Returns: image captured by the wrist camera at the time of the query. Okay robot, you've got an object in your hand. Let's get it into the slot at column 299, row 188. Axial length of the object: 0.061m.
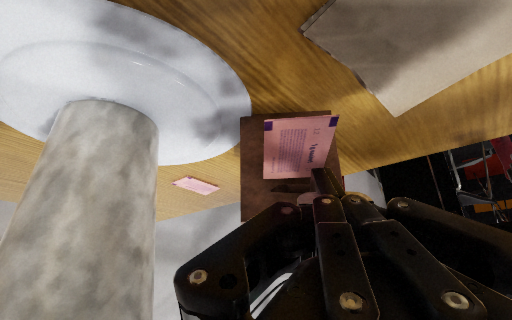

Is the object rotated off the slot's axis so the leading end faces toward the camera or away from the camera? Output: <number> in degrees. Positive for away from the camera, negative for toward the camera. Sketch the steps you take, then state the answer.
If it were straight, the object would be seen about 21° from end-on
It's seen about 26° from end-on
Its rear end leans 26 - 21 = 5° away from the camera, so its leading end points toward the camera
Answer: -5
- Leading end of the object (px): [292, 177]
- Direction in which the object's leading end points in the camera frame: [0.04, 0.48, 0.87]
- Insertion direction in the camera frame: [0.05, 0.41, 0.91]
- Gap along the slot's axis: 14.4 mm
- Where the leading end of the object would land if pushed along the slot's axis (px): [290, 185]
